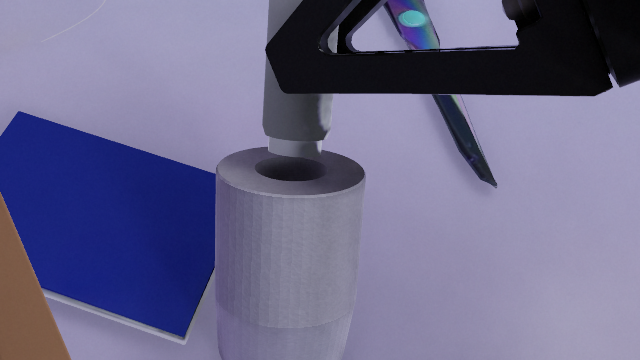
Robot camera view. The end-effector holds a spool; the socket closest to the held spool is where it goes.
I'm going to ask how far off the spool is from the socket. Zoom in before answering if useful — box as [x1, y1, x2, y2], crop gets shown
[200, 70, 340, 210]
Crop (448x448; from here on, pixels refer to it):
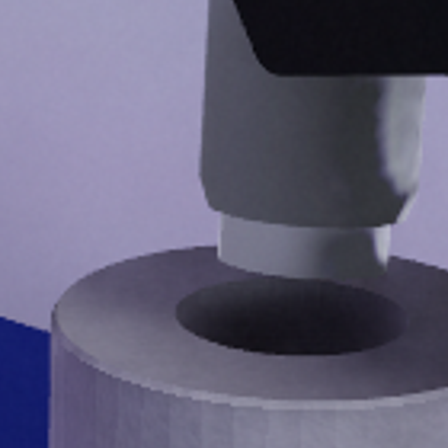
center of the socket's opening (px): (292,315)
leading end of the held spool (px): (302,264)
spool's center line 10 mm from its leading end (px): (310,147)
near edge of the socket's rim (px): (290,356)
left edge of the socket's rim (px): (174,310)
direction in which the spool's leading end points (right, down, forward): [-0.07, 0.97, 0.22]
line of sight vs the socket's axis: 71°
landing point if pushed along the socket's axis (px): (300,317)

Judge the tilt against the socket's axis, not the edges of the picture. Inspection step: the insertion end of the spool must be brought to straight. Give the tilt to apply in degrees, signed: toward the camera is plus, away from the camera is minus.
-7°

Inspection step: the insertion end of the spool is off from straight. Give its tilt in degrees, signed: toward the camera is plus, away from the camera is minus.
7°

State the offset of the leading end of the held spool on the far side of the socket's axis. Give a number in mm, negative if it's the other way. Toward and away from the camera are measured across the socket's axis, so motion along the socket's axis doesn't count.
0

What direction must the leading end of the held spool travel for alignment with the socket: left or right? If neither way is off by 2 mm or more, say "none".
none

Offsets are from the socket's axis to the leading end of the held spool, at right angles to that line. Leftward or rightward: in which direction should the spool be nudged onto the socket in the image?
Leftward
